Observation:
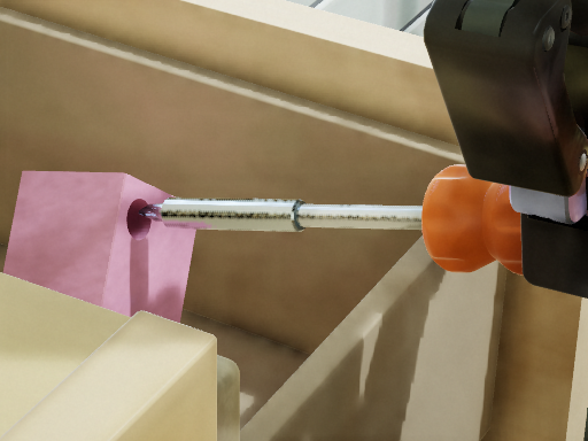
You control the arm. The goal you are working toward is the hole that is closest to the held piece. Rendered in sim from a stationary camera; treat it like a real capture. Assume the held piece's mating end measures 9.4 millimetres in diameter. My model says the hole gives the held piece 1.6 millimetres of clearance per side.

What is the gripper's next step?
Shift the held piece 0.002 m toward the bottom of the picture. Then push it straight in.
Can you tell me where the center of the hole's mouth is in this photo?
[139, 219]
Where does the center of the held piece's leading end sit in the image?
[139, 212]
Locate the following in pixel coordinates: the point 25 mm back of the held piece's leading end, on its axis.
[207, 213]
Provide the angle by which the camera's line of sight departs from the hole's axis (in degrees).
54°
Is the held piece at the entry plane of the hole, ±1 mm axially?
Yes
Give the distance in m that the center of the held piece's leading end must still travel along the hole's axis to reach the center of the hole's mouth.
0.000 m
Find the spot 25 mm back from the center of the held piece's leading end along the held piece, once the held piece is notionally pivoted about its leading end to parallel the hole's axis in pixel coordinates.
[207, 214]
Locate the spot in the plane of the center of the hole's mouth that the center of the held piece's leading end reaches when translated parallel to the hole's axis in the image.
[138, 212]
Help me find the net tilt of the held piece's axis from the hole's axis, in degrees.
1°
